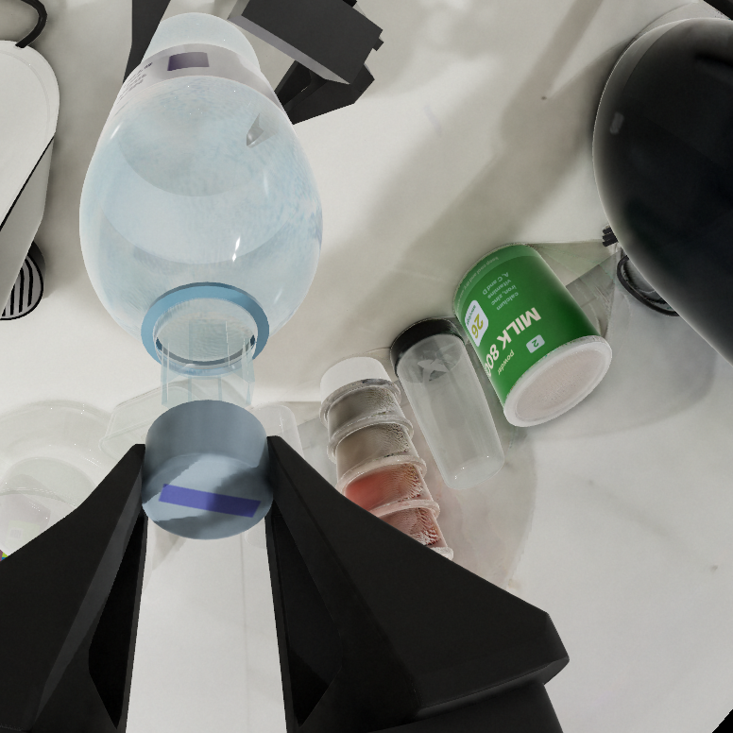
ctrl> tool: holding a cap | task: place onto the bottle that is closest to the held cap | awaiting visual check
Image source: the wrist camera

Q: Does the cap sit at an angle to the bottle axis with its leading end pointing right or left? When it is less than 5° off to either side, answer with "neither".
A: neither
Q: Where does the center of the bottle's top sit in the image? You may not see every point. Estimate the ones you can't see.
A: (207, 393)
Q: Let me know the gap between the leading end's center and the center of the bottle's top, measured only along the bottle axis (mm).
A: 9 mm
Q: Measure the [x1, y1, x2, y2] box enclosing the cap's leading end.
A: [145, 400, 267, 489]
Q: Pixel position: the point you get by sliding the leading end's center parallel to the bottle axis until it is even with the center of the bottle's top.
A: (205, 417)
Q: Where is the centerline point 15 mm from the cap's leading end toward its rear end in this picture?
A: (207, 495)
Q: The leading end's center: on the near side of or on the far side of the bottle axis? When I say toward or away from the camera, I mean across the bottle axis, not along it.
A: Far side
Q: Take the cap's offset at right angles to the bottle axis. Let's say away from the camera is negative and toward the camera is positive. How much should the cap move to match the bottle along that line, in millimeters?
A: +10 mm
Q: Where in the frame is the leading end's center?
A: (206, 448)
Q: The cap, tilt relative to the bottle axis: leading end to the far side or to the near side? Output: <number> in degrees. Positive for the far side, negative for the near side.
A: 17
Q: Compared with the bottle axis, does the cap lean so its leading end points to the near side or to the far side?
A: Far side
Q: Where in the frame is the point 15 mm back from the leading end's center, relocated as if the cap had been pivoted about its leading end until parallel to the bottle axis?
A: (207, 506)
